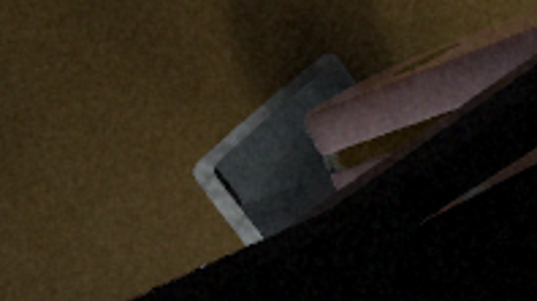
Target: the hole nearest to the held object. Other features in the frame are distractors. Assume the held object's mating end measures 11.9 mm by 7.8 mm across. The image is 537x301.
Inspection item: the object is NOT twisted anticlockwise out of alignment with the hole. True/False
True

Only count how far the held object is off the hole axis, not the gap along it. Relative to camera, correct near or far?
Near

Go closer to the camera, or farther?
Closer.

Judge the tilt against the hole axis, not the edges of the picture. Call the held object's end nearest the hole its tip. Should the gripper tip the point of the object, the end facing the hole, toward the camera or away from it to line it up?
Away from it
